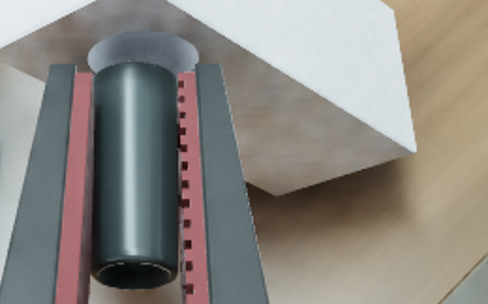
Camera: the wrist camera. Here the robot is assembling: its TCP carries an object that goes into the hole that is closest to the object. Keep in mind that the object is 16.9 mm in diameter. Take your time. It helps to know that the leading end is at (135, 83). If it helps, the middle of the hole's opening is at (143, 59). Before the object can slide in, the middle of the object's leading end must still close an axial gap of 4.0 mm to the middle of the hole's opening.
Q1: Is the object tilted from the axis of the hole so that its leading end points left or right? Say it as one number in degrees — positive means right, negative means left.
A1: 1
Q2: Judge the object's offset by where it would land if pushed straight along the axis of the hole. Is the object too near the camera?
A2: No
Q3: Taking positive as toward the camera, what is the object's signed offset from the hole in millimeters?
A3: -2.3 mm
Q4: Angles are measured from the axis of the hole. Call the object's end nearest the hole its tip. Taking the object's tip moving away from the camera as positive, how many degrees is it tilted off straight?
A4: 2°
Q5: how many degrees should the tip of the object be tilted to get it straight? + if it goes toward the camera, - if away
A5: +2°
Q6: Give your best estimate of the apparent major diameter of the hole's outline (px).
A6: 111
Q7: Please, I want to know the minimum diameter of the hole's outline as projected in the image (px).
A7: 55
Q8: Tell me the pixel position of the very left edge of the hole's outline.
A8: (87, 60)
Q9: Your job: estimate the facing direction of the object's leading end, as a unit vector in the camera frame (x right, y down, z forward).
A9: [0.02, -0.82, 0.58]
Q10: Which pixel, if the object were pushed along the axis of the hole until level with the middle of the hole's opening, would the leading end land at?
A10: (134, 65)
